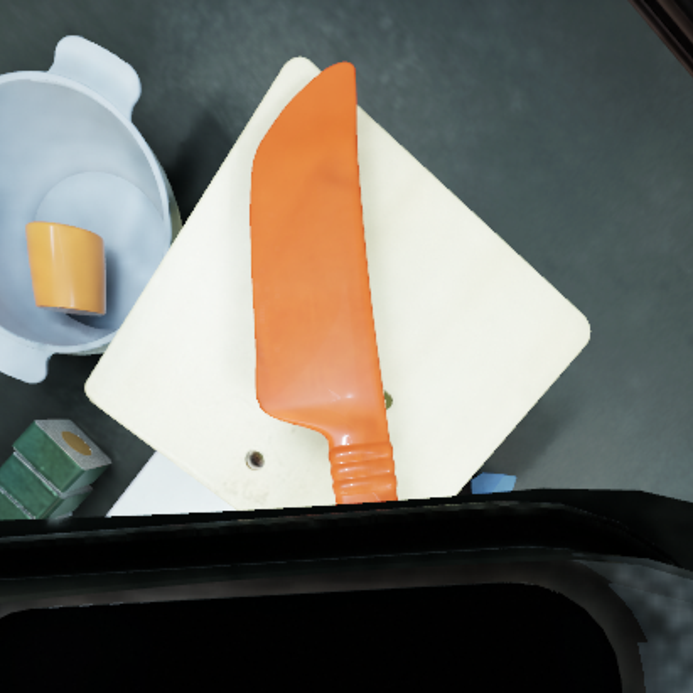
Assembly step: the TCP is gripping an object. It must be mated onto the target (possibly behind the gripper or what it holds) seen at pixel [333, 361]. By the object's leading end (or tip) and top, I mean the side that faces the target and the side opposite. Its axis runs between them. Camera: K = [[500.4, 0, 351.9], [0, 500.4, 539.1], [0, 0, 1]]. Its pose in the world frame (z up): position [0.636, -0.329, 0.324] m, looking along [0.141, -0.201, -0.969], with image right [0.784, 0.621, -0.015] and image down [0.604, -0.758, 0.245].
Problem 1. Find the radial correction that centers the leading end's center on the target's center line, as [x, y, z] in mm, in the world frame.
[-13.3, 1.9, 0.0]
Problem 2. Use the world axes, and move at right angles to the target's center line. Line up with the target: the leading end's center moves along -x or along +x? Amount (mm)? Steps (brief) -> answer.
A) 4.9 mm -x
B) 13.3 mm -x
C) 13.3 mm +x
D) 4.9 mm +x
Move right ≈ -9.3 mm, along [0.78, 0.62, 0.00]
Move down in the image ≈ -9.8 mm, along [0.62, -0.78, 0.00]
x: -9.3 × 0.78 + -9.8 × 0.62 = -13.3 mm
=> B
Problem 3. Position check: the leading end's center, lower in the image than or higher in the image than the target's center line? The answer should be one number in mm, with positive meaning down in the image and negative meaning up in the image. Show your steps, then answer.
Leading end at [355, 381], target at [333, 361]
Gap along the axis ≈ 36.2 mm
Pushed straight on, it lands at [356, 386]
Its miss has a component of 25.3 px down in the image
Scale that way ≈ 2.59 px/mm
Offset = 25.3 / 2.59 = 9.8 mm
=> 9.8
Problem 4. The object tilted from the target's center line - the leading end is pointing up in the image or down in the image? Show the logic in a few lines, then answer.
Leading end at [355, 381]
10 mm back along its center line: [354, 372]
If it were straight, that would be at [355, 379]
The difference has a component of 6.8 px up in the image
At about 3.3 px/mm, that's 6.8 / 3.3 = 2.1 mm
Its top leans asin(2.1 / 10) = 12° that way, so its leading end points down in the image
=> Down
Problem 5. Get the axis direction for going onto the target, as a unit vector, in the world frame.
[0.00, 0.00, -1.00]
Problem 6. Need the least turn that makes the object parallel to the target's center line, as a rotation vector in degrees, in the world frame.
[8, 9, 0]
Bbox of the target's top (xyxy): [77, 43, 601, 607]
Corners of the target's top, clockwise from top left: [294, 43], [601, 328], [363, 607], [77, 392]
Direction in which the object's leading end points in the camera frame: [0.05, -0.04, 1.00]
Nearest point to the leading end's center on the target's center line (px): [327, 350]
